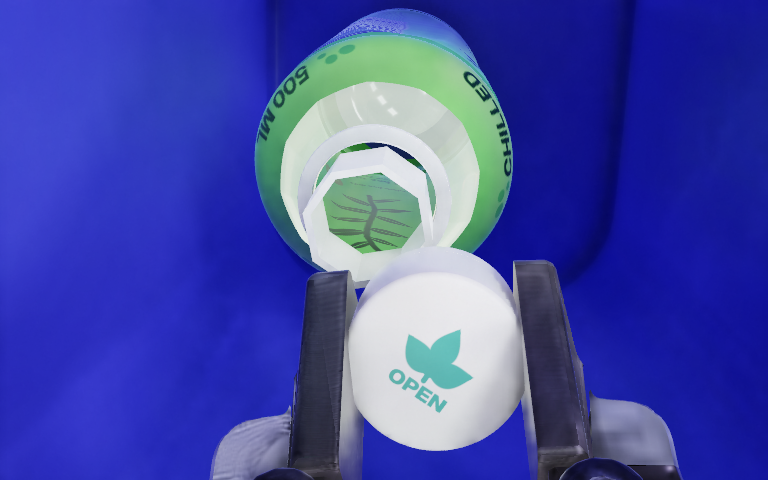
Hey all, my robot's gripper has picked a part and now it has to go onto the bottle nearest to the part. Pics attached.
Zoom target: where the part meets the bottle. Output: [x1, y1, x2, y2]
[190, 20, 650, 480]
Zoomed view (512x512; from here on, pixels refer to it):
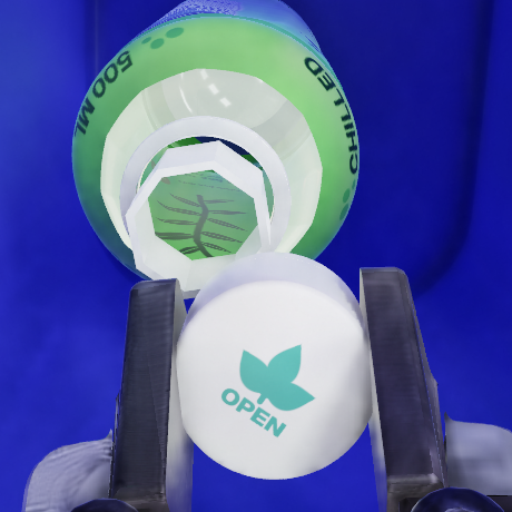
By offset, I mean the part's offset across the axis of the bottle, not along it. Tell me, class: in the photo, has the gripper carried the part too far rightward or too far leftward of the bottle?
It has carried it too far rightward.
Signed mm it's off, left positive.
-14.3 mm
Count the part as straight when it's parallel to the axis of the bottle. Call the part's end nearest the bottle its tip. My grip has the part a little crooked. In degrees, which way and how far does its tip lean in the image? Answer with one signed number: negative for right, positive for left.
-2°
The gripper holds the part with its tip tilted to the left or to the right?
The tip is tilted to the right.
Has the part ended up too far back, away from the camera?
Yes
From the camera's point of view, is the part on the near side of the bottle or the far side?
The far side.
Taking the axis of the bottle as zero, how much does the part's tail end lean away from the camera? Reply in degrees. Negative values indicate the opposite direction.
-7
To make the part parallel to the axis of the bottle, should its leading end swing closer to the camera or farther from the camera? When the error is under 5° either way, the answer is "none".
closer
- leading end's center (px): (275, 341)
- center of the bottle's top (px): (197, 231)
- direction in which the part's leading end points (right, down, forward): [0.08, -0.18, 0.98]
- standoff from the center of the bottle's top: 8.7 mm
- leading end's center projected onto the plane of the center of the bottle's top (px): (274, 321)
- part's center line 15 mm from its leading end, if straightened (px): (276, 382)
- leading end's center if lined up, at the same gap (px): (193, 247)
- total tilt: 8°
